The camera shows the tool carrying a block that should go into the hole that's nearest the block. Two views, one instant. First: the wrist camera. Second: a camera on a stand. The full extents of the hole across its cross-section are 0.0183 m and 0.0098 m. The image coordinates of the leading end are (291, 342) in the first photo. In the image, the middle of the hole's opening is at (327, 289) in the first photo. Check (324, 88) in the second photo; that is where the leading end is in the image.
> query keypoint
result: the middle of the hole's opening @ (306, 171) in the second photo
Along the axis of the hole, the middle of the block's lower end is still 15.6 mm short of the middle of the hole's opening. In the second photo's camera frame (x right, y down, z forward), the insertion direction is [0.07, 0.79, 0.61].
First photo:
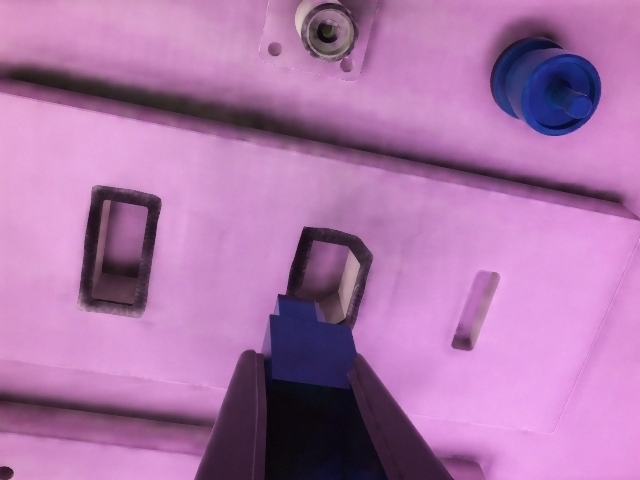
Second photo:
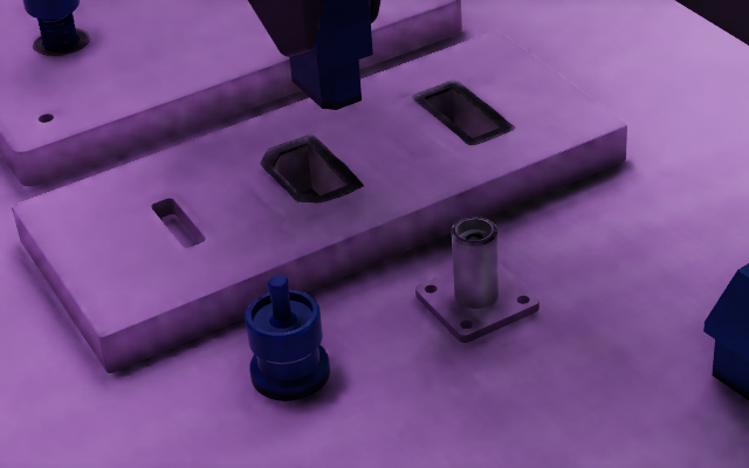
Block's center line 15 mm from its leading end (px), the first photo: (297, 398)
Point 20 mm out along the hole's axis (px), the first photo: (341, 349)
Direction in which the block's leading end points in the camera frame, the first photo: [-0.09, -0.41, 0.91]
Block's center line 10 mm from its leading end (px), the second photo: (320, 44)
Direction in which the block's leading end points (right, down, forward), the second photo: [0.06, 0.80, 0.60]
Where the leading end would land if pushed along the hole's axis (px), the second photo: (331, 153)
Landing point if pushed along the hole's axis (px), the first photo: (286, 295)
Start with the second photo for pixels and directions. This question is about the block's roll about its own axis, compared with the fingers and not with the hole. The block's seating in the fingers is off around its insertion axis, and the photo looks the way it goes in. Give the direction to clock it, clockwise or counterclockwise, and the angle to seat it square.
counterclockwise, 9°
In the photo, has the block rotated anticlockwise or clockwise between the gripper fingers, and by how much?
It has rotated 9° clockwise between the fingers.
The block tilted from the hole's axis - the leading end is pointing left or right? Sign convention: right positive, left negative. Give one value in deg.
0
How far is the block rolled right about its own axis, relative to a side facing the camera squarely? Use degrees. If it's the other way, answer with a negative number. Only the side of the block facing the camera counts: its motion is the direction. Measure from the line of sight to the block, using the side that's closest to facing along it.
26
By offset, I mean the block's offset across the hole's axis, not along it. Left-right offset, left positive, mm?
-5.3 mm
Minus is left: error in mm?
5.3 mm
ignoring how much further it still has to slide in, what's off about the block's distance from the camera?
it's too far
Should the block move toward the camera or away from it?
toward
